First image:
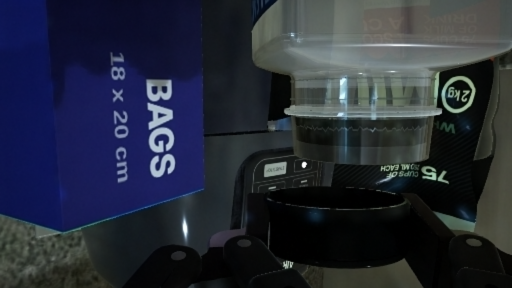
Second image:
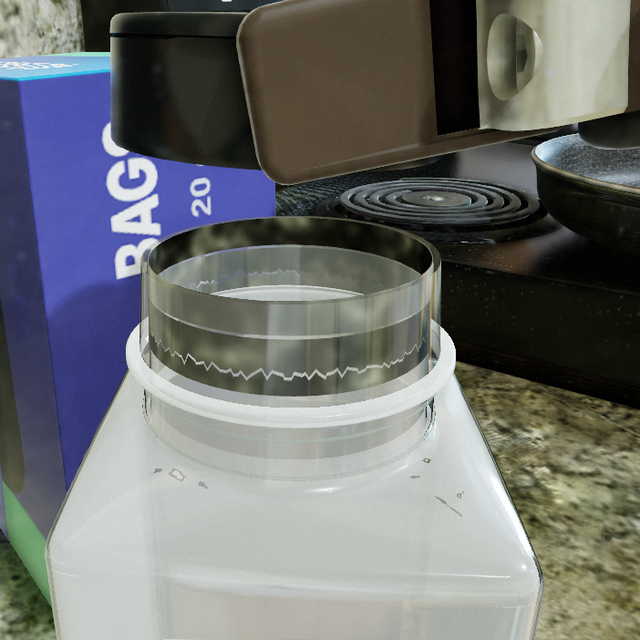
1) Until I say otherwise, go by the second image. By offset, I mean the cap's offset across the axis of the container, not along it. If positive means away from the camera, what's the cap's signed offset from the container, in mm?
+9 mm
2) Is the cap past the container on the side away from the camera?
Yes
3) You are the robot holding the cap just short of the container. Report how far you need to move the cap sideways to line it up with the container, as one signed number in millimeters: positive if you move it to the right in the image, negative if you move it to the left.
+2 mm
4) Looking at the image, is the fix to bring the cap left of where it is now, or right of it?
The fix is to bring it right.
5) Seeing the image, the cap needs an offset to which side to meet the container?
The right
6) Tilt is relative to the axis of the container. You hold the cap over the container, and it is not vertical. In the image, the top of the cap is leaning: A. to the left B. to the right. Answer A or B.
B
